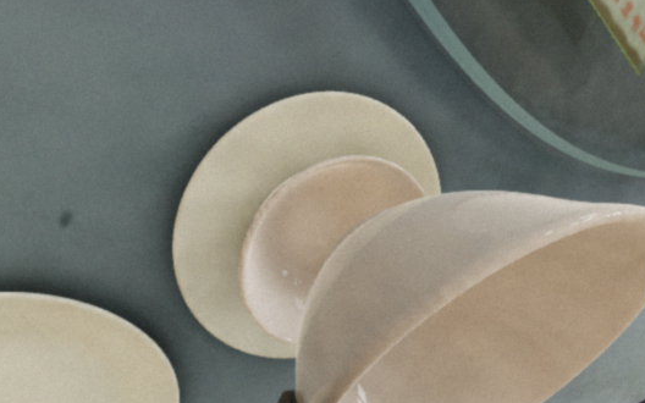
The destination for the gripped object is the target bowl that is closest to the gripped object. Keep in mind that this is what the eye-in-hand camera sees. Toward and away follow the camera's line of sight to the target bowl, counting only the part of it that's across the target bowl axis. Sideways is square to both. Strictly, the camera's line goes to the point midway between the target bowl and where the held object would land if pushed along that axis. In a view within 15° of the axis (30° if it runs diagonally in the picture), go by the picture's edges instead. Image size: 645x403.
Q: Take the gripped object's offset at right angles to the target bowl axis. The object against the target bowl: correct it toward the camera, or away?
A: away
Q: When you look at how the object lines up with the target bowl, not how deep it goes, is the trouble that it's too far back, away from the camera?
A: No
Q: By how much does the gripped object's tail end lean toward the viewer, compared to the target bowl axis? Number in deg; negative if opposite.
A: -10
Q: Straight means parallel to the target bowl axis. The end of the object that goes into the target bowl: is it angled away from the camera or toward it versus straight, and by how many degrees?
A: Toward the camera, 10°
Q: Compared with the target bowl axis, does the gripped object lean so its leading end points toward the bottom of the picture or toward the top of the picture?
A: up
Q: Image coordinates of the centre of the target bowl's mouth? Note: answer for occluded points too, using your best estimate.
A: (343,263)
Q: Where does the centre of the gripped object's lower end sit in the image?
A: (378,262)
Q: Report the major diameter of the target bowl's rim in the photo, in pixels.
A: 202
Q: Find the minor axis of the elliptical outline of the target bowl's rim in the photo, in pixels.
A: 159
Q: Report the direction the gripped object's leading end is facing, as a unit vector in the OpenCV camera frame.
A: [-0.35, -0.57, 0.74]
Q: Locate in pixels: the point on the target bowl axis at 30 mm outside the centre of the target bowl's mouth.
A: (374,293)
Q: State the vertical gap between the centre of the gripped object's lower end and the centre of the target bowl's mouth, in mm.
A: 41.8
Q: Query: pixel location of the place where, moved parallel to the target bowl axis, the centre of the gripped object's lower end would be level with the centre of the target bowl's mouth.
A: (332,224)
